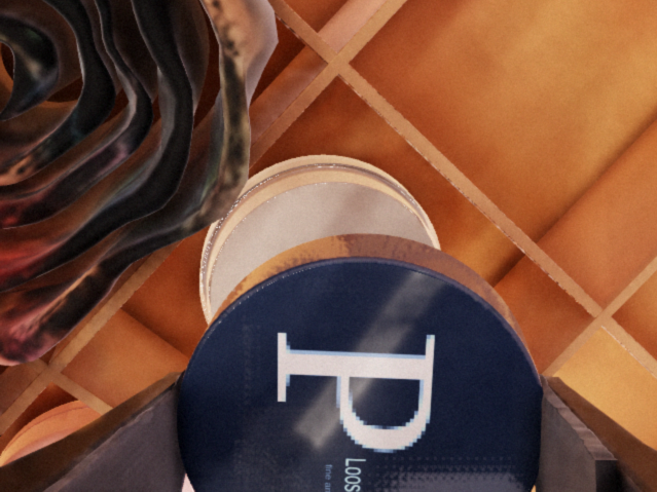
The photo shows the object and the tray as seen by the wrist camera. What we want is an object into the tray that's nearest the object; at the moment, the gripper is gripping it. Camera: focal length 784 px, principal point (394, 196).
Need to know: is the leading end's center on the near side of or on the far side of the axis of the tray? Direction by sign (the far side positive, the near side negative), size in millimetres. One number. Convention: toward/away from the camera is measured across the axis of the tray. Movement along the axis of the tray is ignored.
1

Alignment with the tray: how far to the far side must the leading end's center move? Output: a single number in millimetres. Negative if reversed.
-1

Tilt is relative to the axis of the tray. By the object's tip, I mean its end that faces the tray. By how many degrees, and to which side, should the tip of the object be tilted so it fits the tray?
11° to the left

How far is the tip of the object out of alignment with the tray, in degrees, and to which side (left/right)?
11 degrees, right

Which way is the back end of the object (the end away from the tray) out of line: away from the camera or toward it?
Toward it

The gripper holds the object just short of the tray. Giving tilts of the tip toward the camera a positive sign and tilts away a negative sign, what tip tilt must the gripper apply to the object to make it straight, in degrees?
+5°

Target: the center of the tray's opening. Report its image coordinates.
(345, 344)

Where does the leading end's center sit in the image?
(364, 394)

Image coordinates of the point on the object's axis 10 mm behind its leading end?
(362, 422)

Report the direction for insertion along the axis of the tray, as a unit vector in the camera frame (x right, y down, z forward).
[-0.20, -0.26, 0.94]

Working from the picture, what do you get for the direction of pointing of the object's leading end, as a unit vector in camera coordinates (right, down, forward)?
[0.01, -0.24, 0.97]

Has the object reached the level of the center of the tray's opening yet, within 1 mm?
No

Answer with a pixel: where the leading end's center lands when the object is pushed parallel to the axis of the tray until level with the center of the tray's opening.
(349, 349)

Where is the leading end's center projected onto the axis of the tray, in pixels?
(359, 389)
